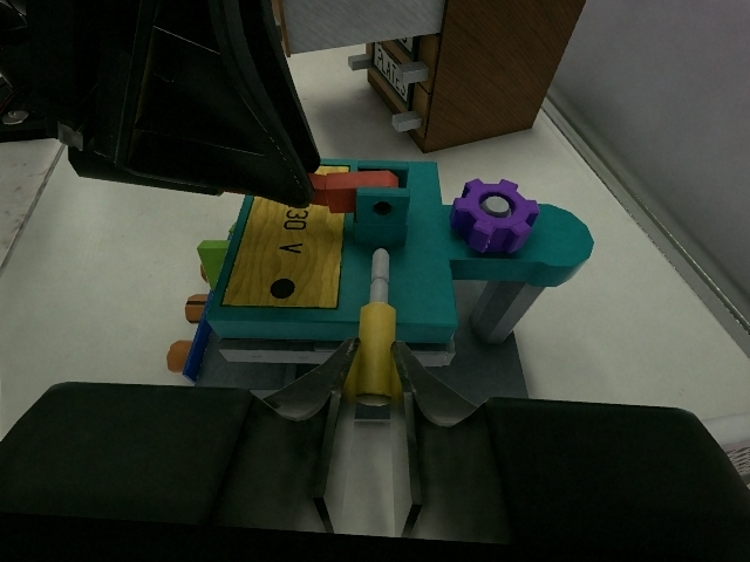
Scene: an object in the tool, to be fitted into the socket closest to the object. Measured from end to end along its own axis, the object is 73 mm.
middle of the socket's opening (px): [382, 210]
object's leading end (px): [381, 251]
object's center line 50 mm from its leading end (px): [376, 344]
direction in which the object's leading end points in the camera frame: [0.05, -0.82, 0.58]
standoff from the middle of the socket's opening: 26.5 mm
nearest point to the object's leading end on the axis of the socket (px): [381, 248]
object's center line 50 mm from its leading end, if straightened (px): [378, 345]
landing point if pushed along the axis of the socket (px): [382, 213]

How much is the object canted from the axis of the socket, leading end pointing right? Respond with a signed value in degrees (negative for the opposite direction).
1

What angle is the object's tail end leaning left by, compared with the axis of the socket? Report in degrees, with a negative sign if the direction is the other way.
1

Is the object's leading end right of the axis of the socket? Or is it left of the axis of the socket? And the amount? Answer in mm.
left, 0.1 mm
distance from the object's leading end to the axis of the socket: 2.1 mm
